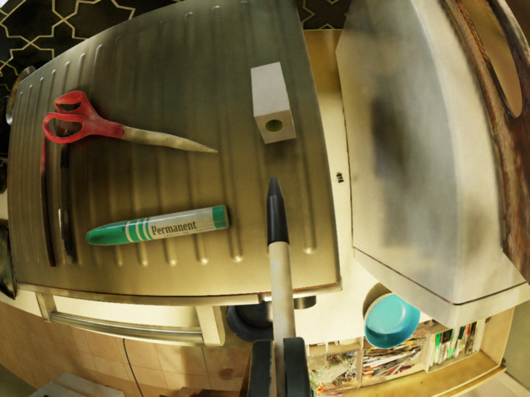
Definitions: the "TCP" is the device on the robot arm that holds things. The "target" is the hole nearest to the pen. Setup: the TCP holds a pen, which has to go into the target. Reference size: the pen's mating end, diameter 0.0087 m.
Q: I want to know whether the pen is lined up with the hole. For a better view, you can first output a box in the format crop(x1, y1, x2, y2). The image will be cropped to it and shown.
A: crop(150, 70, 340, 260)
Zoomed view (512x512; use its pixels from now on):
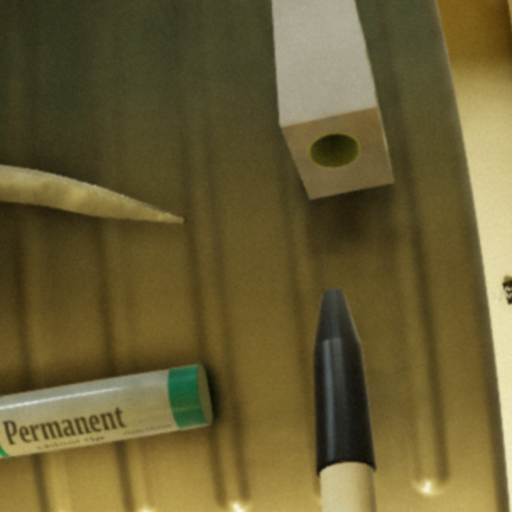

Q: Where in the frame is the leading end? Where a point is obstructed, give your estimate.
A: [332, 294]

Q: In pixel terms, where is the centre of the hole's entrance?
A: [334, 151]

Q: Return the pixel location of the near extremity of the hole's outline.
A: [332, 134]

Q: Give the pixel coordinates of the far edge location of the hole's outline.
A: [336, 167]

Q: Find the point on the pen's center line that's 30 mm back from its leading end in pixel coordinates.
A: [345, 450]

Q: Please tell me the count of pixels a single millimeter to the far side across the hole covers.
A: 3.5

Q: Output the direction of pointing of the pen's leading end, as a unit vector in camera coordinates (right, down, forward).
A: [-0.04, -0.83, 0.55]

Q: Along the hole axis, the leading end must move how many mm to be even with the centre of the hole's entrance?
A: 29.4 mm

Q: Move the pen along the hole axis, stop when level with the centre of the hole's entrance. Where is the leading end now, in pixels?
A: [319, 169]

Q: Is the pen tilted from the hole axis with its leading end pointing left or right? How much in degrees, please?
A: right, 1°

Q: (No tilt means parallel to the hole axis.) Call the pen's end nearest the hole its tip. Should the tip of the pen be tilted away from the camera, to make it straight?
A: No

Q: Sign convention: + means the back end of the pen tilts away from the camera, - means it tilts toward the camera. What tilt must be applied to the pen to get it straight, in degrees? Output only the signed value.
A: +7

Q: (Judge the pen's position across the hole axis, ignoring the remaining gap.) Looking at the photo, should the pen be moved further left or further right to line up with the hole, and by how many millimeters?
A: Further right, 3.4 mm

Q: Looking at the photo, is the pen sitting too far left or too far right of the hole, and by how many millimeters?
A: Too far left, 3.4 mm

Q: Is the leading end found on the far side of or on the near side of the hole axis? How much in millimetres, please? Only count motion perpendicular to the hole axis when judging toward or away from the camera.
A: far side, 4.9 mm

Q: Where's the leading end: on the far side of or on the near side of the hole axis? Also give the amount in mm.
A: far side, 4.9 mm
